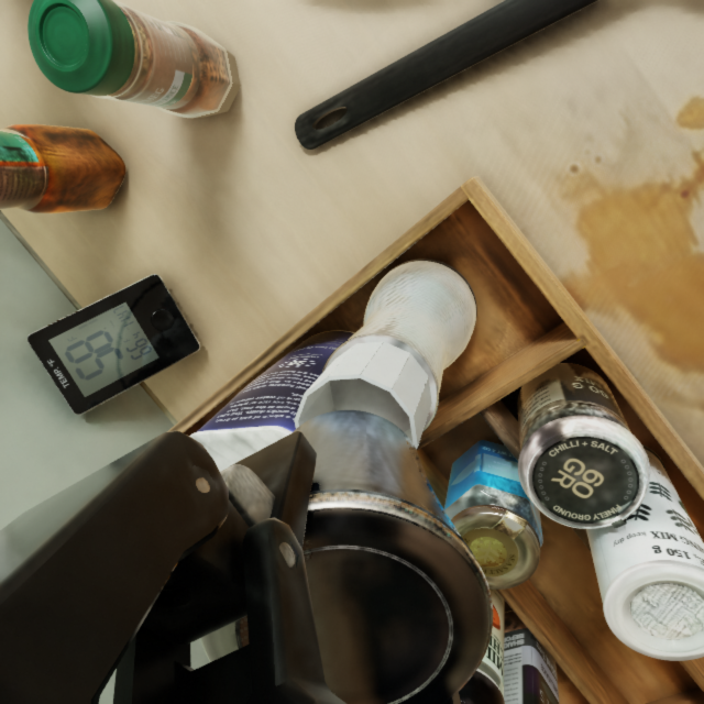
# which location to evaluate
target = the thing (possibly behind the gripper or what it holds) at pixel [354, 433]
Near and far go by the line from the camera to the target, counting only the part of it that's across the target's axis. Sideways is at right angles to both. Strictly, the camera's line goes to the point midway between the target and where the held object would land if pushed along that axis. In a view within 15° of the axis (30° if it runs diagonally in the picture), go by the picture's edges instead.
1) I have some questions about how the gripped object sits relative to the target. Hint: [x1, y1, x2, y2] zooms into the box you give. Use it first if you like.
[160, 290, 540, 670]
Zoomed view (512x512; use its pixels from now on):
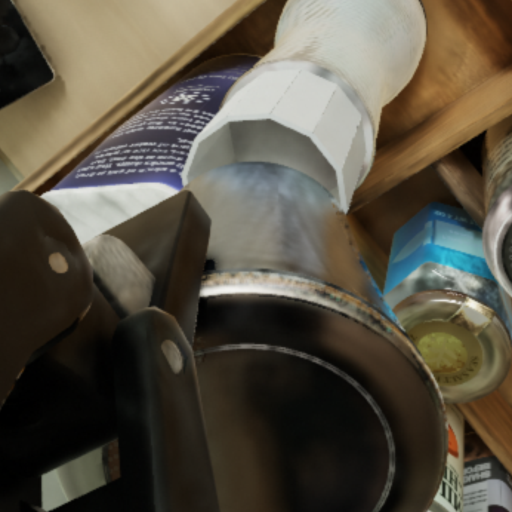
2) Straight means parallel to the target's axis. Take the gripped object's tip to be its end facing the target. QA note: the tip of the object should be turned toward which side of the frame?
Right
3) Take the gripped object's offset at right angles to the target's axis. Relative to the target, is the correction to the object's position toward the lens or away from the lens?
Toward the lens
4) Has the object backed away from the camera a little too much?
Yes
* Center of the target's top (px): (262, 192)
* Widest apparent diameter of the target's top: 169 px
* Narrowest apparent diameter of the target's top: 144 px
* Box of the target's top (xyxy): [182, 113, 346, 267]
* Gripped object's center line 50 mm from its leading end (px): (250, 408)
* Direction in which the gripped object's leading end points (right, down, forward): [0.01, -0.33, 0.94]
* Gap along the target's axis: 6.4 mm
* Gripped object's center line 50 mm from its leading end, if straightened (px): (178, 399)
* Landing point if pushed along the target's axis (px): (261, 237)
